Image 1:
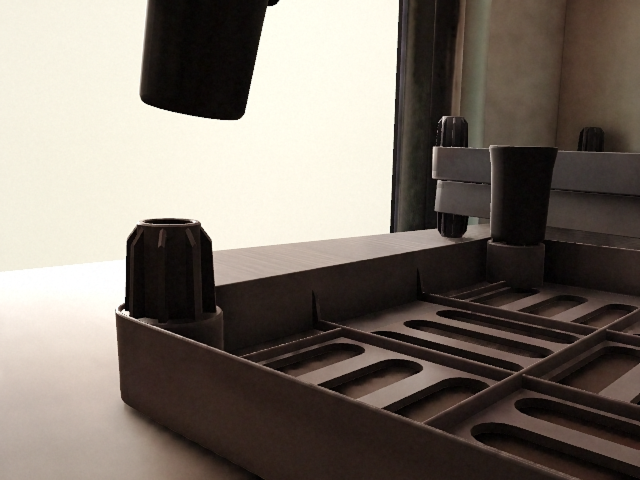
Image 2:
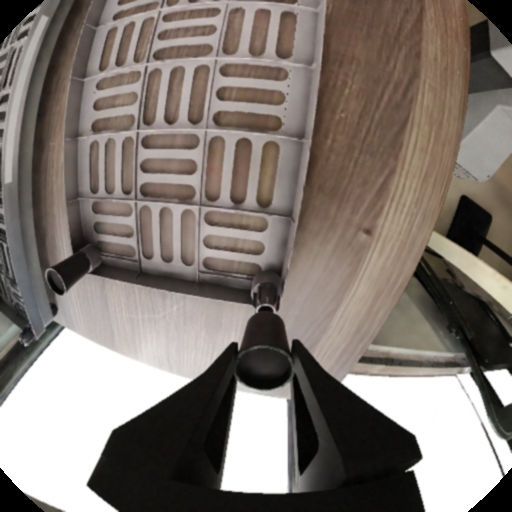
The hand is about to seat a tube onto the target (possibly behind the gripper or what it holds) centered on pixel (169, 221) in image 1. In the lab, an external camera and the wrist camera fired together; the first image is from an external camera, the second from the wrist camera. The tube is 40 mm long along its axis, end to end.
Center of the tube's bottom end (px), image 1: (191, 109)
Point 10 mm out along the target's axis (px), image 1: (169, 177)
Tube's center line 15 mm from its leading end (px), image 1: (202, 38)
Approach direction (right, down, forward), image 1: [-0.02, 0.99, 0.15]
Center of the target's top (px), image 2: (265, 311)
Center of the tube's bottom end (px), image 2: (265, 327)
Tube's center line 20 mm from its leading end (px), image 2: (264, 345)
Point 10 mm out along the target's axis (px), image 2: (265, 321)
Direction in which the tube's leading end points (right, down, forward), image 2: [0.06, -0.20, 0.98]
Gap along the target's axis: 25 mm
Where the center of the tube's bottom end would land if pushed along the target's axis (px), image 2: (266, 302)
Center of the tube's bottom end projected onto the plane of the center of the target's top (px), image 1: (192, 224)
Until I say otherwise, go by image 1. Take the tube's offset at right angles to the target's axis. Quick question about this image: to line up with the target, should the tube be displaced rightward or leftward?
It should be displaced leftward.
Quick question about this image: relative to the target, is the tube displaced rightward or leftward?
It's displaced rightward.
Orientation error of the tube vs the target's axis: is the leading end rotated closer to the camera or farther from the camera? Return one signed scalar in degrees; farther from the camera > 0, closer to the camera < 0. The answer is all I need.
9
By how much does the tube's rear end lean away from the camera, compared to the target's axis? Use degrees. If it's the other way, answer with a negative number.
-9
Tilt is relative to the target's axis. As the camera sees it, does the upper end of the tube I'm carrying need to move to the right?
No
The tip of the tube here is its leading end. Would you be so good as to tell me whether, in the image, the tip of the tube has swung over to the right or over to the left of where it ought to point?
It has swung 8° over to the left.
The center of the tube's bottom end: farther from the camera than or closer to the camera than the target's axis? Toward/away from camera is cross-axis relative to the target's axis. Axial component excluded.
Closer
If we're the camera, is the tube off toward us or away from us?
toward us
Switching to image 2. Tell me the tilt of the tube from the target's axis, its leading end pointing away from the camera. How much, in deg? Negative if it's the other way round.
13
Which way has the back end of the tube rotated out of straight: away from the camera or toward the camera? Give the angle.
Toward the camera, 13°
